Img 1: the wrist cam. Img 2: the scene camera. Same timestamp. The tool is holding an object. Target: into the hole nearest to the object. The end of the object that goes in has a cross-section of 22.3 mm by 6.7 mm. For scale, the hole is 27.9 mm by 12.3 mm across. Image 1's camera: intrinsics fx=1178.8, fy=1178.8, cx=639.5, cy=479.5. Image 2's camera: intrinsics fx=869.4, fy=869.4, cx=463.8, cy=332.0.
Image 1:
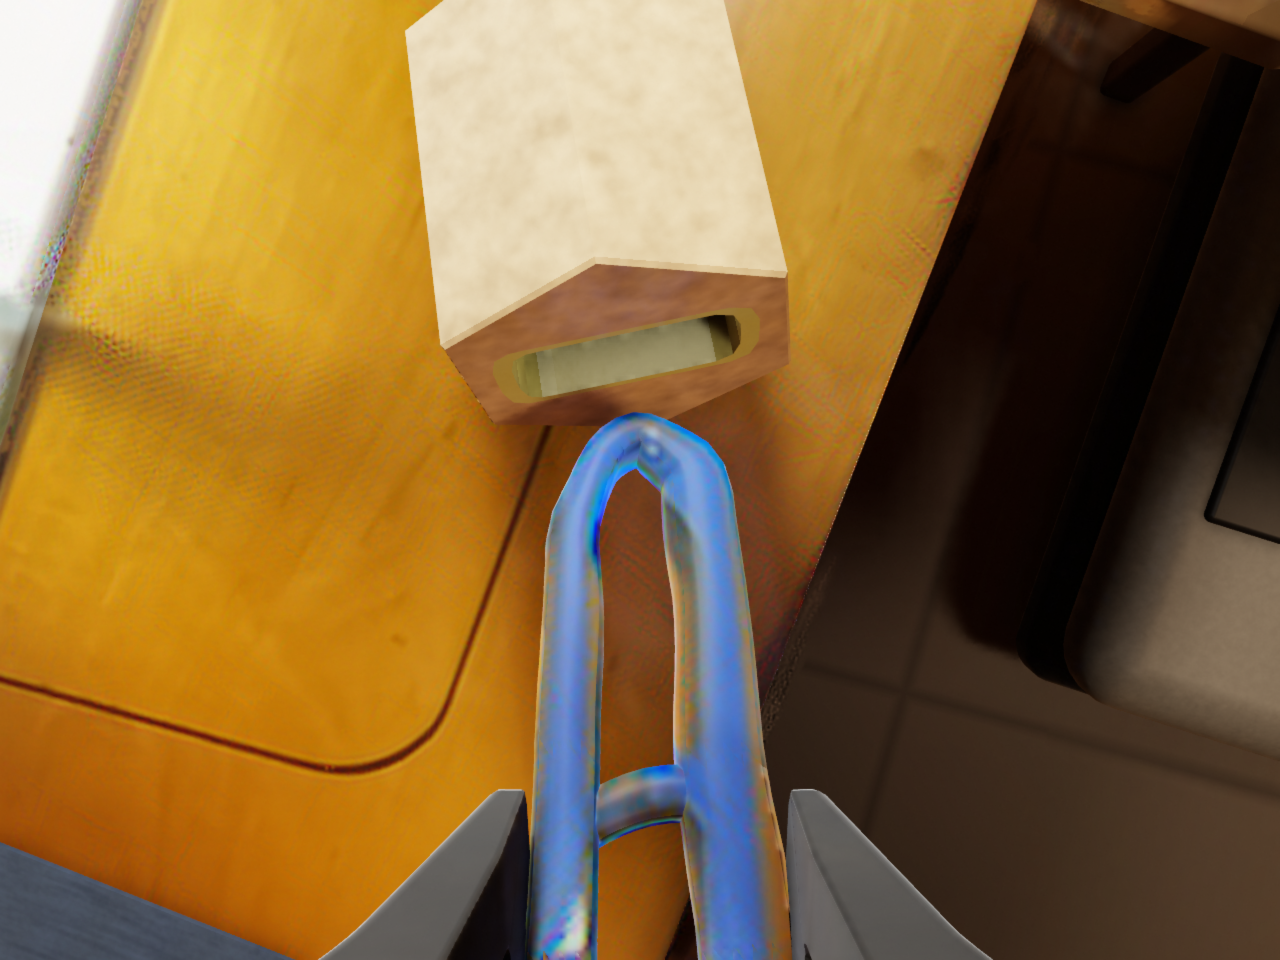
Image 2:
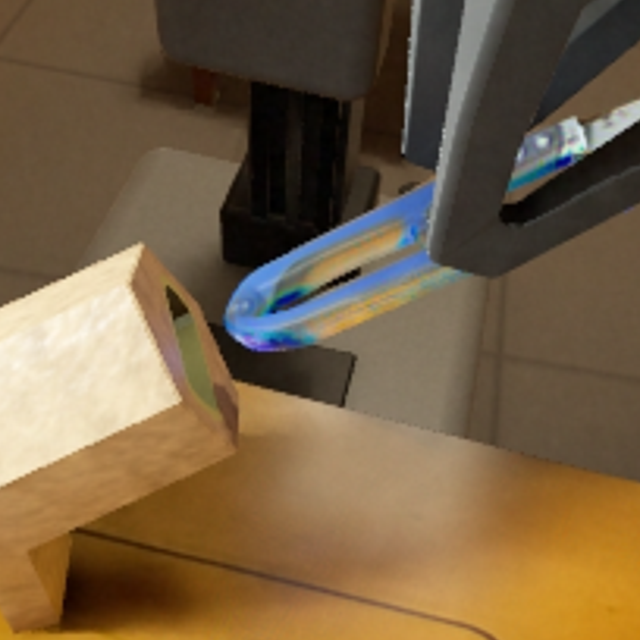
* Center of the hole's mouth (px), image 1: (627, 357)
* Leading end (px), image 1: (639, 422)
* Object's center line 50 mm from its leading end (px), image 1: (648, 860)
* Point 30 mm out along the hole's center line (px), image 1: (669, 596)
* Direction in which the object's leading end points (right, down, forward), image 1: [-0.02, -0.88, 0.47]
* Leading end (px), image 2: (230, 328)
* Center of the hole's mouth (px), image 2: (190, 346)
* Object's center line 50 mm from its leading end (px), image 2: (458, 223)
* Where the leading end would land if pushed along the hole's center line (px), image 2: (190, 346)
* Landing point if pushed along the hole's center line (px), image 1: (628, 357)

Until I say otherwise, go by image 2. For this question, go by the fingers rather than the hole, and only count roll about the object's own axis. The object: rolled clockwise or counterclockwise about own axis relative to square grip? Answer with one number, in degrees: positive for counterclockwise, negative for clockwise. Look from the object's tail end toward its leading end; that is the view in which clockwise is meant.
-1.4

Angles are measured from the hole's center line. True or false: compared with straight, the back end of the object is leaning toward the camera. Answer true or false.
true

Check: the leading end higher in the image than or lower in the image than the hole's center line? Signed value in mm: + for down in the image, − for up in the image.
0.1

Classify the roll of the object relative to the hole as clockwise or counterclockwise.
Clockwise

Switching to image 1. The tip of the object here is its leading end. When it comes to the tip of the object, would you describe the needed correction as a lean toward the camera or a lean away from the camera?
Toward

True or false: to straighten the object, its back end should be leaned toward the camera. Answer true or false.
false
